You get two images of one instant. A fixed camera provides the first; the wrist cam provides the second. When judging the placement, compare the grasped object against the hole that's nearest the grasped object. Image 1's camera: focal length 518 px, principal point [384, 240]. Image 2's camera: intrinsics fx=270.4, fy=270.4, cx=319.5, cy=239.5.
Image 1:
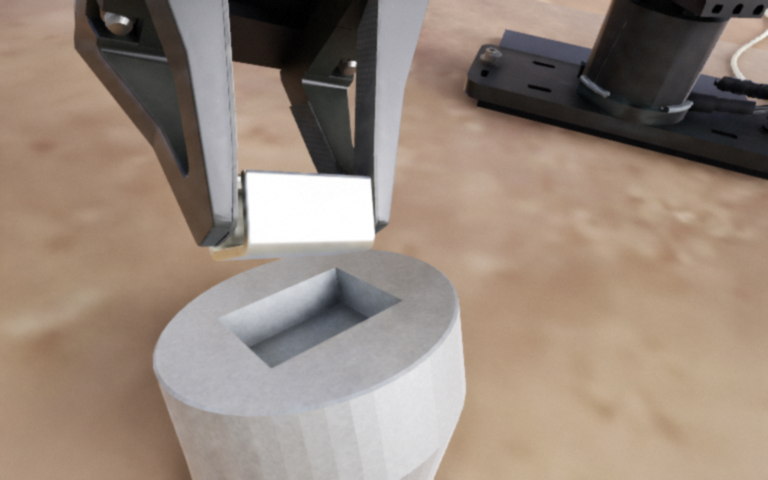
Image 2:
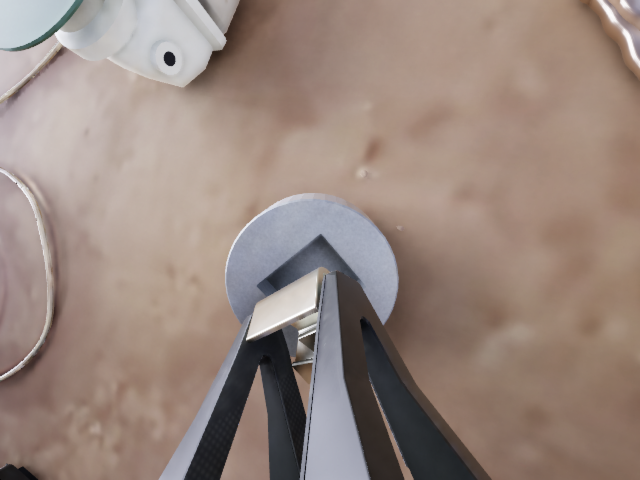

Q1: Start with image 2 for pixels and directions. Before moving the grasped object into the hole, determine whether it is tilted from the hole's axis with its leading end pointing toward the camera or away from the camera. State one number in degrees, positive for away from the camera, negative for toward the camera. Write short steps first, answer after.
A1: If it were straight, the grasped object would be seen about 28° from end-on
It's seen about 53° from end-on
Its back end leans 53 - 28 = 25° away from the camera, so its leading end points toward the camera
Answer: -25
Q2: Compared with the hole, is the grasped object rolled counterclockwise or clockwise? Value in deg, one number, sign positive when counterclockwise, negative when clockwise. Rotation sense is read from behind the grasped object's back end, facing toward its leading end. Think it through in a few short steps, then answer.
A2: Across its leading end, its midline runs from [287, 282] to [330, 313]
Matched to the hole, that would run from [287, 282] to [330, 313]
So it's rolled about 0°
Answer: 0
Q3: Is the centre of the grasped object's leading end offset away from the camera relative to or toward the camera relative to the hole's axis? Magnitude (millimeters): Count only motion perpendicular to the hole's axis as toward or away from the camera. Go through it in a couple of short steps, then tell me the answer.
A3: Image 2: leading end at [310, 298], hole at [311, 286]
Image 1: leading end at [292, 255], hole at [308, 309]
Let g be the gap along the axis, d the offset away from image 2's camera, and s the offset to the right in image 2
s ≈ 0.2 mm
In image 2 it looks 4.8 mm out along the axis: 0.43 g + 0.9 d = 4.8
In image 1 it looks 13.6 mm out along the axis: 0.88 g + 0.44 d + 0.18 s = 13.6
Solving: g = 16.7 mm, d = -2.7 mm
Answer: 2.7 mm toward
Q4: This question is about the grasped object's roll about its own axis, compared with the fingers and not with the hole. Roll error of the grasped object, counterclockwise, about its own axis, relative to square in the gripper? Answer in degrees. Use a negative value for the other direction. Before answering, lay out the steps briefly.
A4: Across its leading end, its midline runs from [287, 282] to [330, 313]
Square in the fingers, that would run from [288, 282] to [329, 314]
So it's rolled about 2° counterclockwise
Answer: 2
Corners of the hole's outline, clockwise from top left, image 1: [217, 318], [335, 267], [403, 300], [271, 368]
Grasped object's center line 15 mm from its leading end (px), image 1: [288, 194]
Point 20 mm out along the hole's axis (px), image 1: [293, 238]
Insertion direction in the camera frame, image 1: [0.13, 0.92, 0.38]
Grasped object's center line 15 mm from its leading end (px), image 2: [306, 335]
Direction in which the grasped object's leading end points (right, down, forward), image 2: [0.05, -0.65, 0.76]
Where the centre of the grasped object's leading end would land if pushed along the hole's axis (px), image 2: [312, 281]
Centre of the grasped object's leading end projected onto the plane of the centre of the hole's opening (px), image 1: [305, 314]
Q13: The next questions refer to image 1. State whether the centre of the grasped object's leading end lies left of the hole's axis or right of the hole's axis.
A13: Left
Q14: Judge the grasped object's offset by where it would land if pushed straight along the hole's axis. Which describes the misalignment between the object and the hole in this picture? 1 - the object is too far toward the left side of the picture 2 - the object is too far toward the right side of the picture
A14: 1
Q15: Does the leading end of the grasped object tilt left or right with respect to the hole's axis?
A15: Left
